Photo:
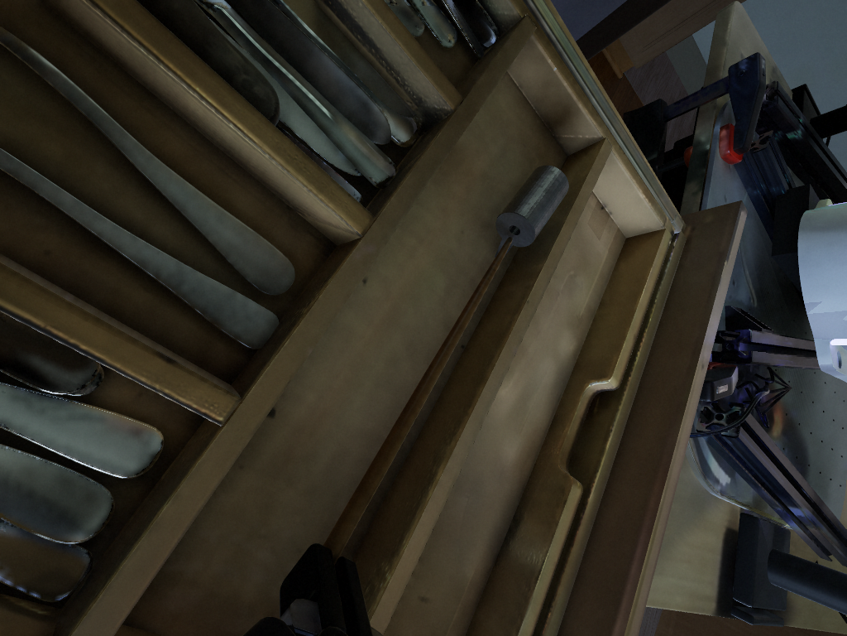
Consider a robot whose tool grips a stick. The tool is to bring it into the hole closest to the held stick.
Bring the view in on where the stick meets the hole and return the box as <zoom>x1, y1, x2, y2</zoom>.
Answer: <zoom>460, 200, 560, 300</zoom>
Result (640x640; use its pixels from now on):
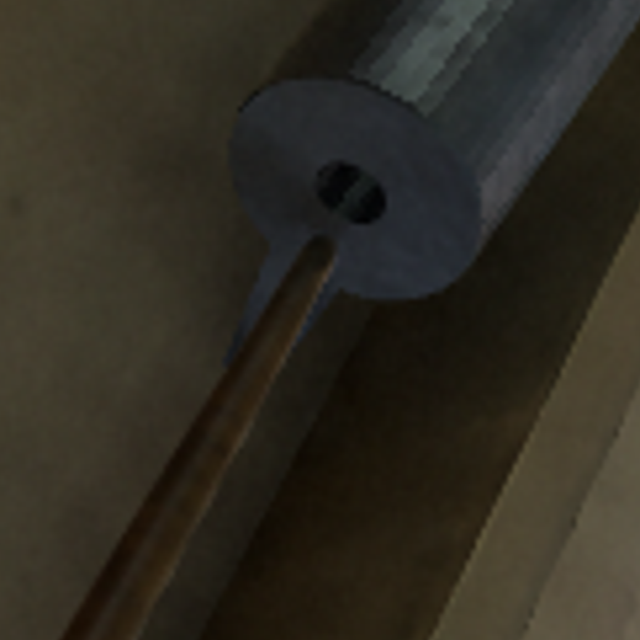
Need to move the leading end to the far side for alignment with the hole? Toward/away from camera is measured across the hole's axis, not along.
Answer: no
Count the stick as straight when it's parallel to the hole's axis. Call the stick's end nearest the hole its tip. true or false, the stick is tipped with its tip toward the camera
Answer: false
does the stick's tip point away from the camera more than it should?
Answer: yes
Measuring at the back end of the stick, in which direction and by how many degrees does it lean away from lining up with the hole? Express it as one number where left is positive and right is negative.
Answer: -5°
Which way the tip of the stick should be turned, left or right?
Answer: It should be turned to the right.
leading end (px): (324, 242)
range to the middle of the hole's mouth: 23.5 cm
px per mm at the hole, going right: 10.8
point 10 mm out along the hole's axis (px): (299, 263)
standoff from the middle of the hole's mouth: 3.3 mm
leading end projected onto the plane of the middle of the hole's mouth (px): (340, 220)
